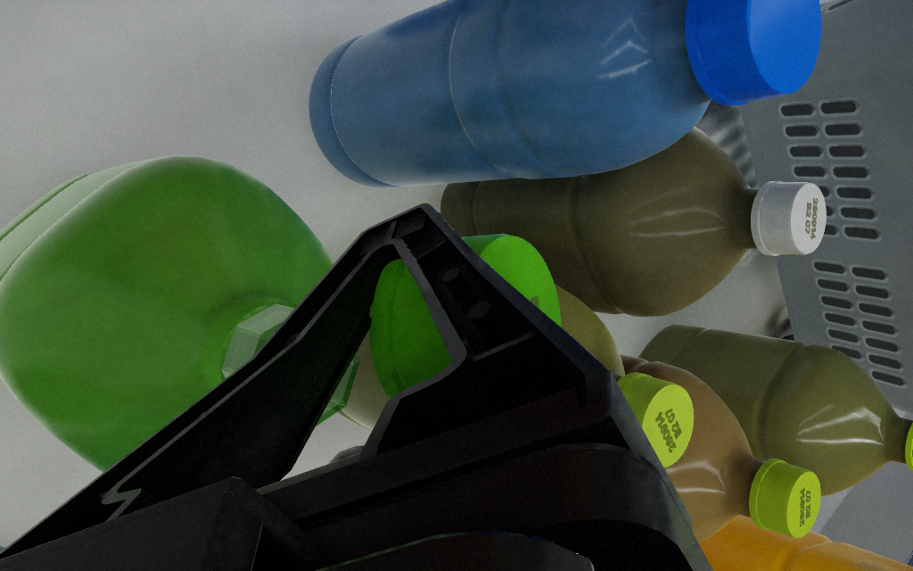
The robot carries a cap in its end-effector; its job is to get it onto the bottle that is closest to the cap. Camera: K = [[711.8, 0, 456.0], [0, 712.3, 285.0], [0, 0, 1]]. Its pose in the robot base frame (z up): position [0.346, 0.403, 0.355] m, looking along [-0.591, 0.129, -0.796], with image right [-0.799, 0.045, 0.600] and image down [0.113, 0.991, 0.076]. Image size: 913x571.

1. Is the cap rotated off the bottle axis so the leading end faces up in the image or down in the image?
down

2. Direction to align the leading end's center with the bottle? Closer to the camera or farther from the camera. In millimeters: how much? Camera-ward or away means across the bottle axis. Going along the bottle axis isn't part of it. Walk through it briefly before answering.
Leading end at (432, 328), bottle at (305, 371)
Gap along the axis ≈ 34.4 mm
Pushed straight on, it lands at (341, 308)
Its miss has a component of 15.0 px farther from the camera
Scale that way ≈ 4.21 px/mm
Offset = 15.0 / 4.21 = 3.6 mm
Answer: closer, 3.6 mm

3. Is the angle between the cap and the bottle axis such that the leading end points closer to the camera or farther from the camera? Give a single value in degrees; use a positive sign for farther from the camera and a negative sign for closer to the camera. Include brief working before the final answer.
Leading end at (432, 328)
10 mm back along its center line: (479, 327)
If it were straight, that would be at (467, 336)
The difference has a component of 10.4 px farther from the camera
At about 4.66 px/mm, that's 10.4 / 4.66 = 2.2 mm
Its tail end leans asin(2.2 / 10) = 13° that way, so its leading end points closer to the camera
Answer: -13

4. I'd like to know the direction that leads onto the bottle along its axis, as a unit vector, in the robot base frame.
[0.00, 0.00, -1.00]

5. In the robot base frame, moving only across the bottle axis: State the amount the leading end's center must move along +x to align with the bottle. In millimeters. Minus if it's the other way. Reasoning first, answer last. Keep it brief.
Move down in the image ≈ 14.8 mm, along [0.41, 0.91, 0.00]
Move farther from the camera ≈ -3.6 mm, along [-0.91, 0.41, 0.00]
x: 14.8 × 0.41 + -3.6 × -0.91 = 9.3 mm
Answer: +9.3

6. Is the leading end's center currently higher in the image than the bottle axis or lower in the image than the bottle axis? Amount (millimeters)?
higher, 14.8 mm

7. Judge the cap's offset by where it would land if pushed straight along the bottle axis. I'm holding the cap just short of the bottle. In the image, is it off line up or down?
up

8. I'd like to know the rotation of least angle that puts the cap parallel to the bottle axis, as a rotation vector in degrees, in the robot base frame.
[-6, 17, 0]
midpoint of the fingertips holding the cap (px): (446, 291)
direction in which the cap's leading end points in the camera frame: [-0.80, 0.06, 0.60]
